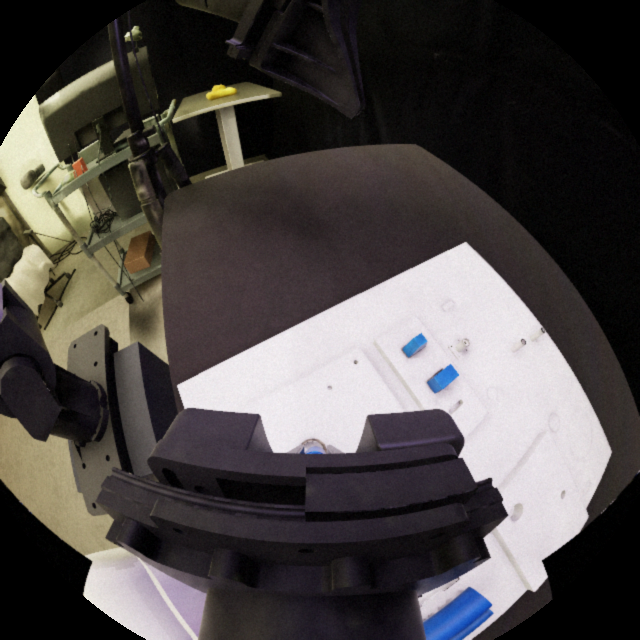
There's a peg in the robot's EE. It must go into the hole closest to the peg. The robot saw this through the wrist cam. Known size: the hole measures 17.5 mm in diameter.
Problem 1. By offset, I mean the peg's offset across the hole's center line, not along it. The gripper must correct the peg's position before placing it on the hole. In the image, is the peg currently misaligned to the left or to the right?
To the right

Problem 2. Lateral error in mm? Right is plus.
2.2 mm

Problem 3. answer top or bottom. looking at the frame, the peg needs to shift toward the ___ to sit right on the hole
top

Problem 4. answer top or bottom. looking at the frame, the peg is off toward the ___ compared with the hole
bottom
